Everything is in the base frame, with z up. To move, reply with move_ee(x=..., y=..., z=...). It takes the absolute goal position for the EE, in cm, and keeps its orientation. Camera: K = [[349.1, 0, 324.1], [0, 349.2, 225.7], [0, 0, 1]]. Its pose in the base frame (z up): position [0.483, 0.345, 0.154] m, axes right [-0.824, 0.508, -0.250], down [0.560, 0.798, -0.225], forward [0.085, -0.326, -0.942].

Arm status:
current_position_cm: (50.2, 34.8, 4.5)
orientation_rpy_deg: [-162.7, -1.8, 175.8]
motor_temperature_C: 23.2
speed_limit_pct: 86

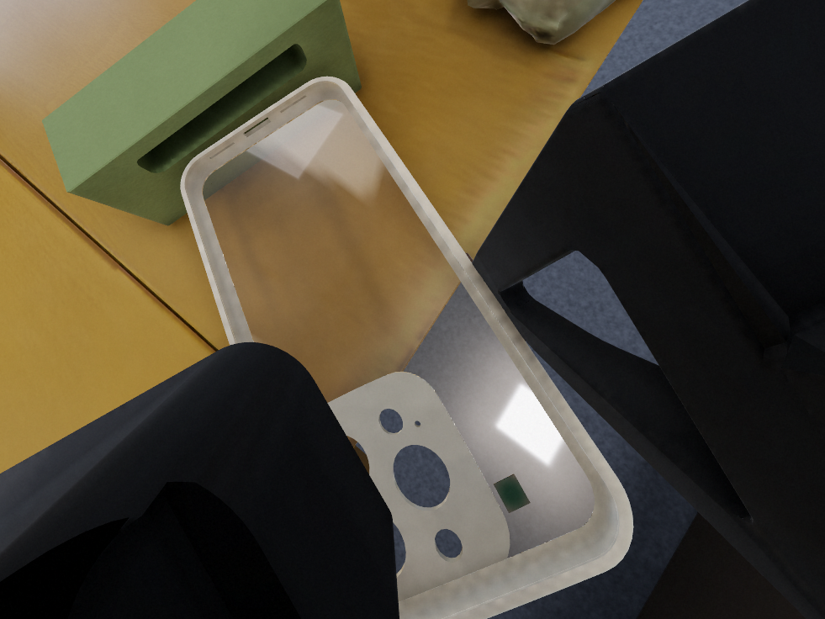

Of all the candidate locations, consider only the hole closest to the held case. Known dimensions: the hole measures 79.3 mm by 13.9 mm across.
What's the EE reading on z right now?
4.5

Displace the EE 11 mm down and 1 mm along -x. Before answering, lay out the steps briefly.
Now at (50.2, 34.8, 4.5)
Move by (-0.1, 0.0, -1.1)
x: 50.2 - 0.1 = 50.1
y: 34.8 + 0.0 = 34.8
z: 4.5 - 1.1 = 3.4
=> move_ee(x=50.1, y=34.8, z=3.4)

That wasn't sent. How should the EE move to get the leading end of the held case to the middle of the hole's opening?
move_ee(x=51.0, y=33.6, z=4.7)

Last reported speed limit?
86%
